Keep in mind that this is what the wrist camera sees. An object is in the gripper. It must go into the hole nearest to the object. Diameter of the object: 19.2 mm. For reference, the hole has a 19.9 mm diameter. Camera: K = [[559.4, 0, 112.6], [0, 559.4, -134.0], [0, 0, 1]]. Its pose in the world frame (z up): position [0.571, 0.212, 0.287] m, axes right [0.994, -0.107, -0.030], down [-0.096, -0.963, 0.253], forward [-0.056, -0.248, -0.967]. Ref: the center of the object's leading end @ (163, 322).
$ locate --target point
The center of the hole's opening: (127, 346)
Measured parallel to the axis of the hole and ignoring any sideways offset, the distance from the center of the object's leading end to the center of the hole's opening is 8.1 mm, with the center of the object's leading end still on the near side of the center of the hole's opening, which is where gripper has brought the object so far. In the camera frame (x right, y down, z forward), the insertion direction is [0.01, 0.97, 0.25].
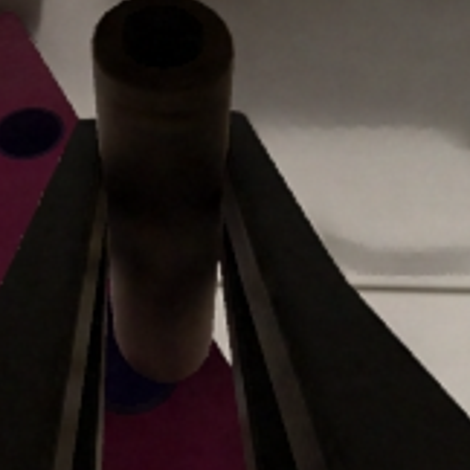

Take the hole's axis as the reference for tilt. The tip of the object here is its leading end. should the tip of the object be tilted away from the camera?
no

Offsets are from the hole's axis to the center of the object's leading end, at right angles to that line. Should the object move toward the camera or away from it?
away

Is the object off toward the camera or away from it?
toward

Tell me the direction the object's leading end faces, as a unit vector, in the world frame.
[-0.07, -0.97, -0.22]

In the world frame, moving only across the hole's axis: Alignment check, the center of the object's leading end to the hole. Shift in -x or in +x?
-x

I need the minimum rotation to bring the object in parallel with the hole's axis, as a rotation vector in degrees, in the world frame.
[-13, 1, -1]

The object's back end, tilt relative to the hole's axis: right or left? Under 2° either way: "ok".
ok
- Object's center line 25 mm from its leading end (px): (162, 248)
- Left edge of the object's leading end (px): (113, 320)
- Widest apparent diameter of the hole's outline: 109 px
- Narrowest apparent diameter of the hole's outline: 99 px
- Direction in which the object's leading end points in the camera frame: [0.04, 0.89, 0.46]
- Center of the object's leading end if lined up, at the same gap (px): (127, 315)
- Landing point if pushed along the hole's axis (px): (162, 353)
